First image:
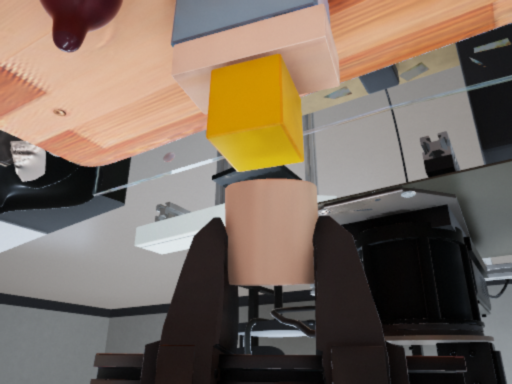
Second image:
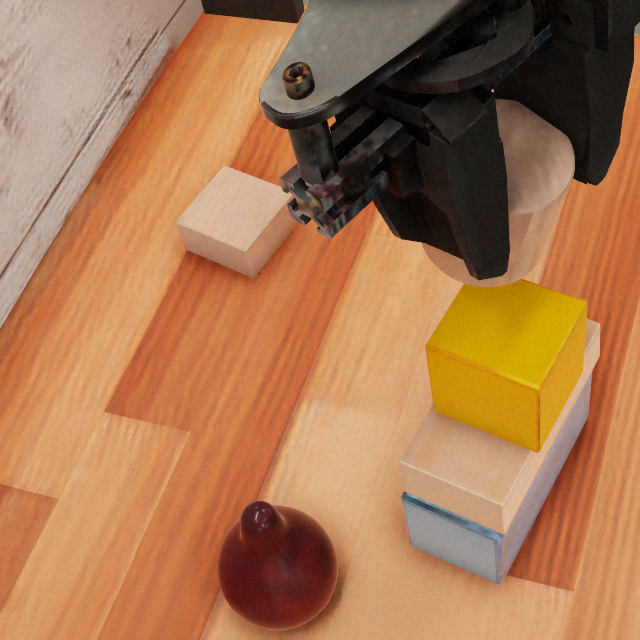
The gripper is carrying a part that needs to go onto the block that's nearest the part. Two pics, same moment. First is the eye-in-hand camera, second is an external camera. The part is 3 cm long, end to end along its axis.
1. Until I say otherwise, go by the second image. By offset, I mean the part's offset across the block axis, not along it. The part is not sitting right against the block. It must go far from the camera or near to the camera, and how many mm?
Near to the camera, by 11.3 mm.
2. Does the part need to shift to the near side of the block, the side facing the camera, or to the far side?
near
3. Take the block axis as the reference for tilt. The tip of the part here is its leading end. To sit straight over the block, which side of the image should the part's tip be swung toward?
Right
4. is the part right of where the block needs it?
no
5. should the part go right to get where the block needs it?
yes
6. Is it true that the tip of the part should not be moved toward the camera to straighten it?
No
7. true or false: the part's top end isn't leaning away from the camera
true
